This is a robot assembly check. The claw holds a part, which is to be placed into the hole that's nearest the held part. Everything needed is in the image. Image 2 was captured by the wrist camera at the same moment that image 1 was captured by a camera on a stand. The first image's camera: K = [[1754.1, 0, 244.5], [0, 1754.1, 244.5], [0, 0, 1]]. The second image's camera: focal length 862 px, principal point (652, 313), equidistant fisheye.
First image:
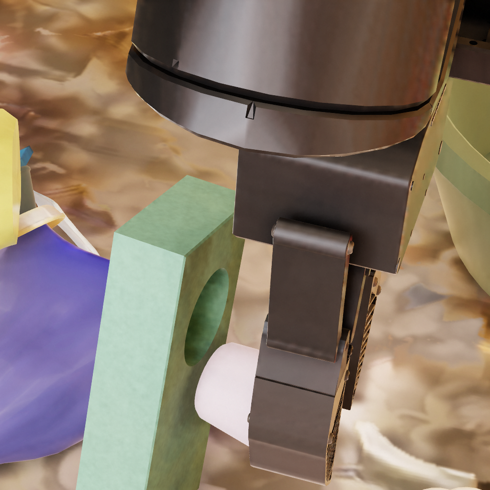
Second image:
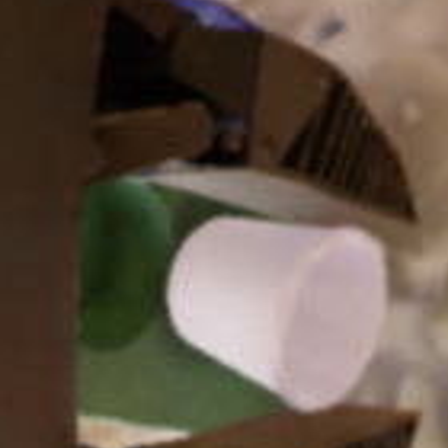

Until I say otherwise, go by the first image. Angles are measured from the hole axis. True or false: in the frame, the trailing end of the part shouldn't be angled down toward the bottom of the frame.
True

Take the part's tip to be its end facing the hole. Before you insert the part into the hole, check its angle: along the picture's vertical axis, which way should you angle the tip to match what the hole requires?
Down

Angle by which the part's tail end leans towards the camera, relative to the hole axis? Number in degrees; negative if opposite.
4

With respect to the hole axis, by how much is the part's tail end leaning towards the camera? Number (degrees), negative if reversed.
4

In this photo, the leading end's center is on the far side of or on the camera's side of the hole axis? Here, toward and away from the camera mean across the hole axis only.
Far side

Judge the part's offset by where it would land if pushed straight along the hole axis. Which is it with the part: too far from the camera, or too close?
Too far from the camera, 16.5 mm.

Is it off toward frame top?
No
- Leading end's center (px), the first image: (213, 378)
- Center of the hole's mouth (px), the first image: (206, 317)
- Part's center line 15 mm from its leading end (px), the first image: (248, 393)
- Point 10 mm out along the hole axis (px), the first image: (232, 326)
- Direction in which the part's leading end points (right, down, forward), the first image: [-0.87, -0.34, 0.34]
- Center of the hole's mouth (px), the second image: (115, 264)
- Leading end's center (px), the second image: (208, 279)
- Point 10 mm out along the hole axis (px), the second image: (146, 271)
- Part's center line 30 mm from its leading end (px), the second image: (308, 313)
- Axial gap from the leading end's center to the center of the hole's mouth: 5.4 mm
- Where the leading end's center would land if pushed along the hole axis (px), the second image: (192, 276)
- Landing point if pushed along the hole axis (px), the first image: (200, 373)
